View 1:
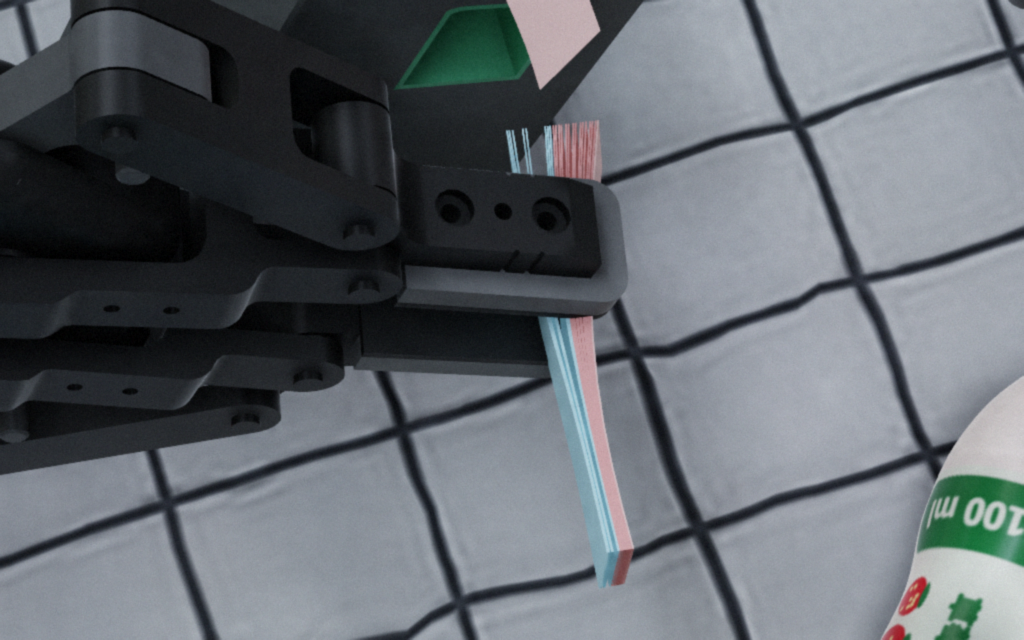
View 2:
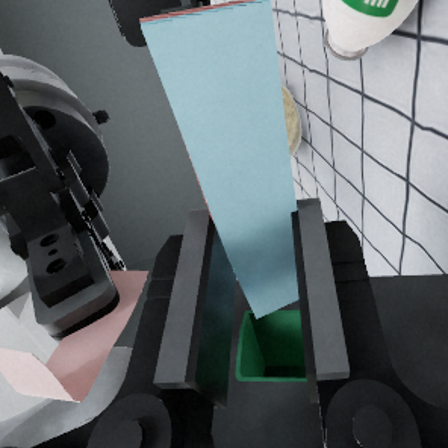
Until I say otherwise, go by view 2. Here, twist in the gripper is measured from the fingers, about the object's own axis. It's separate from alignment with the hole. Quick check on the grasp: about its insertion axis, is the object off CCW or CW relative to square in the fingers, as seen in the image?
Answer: CCW
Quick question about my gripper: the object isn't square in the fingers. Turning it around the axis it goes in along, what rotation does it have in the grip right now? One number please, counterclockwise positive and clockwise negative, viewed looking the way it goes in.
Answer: 22°
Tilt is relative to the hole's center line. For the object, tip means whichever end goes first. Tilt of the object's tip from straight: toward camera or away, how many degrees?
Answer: Away, 9°
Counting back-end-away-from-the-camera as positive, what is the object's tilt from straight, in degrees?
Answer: -9 degrees
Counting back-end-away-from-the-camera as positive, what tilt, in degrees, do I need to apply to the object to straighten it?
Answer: 9 degrees
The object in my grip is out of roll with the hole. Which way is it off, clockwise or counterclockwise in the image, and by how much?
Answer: Counterclockwise, by 26°.
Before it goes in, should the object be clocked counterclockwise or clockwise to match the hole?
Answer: clockwise
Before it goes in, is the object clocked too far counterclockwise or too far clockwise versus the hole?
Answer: counterclockwise
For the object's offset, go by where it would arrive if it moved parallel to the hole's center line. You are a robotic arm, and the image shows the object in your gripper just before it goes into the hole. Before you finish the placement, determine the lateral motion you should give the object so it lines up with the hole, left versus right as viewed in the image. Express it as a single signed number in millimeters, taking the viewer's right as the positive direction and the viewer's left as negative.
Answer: -2 mm
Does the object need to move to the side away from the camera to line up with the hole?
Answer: No
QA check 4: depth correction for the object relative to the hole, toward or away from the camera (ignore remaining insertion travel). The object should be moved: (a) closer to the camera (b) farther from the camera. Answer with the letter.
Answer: a
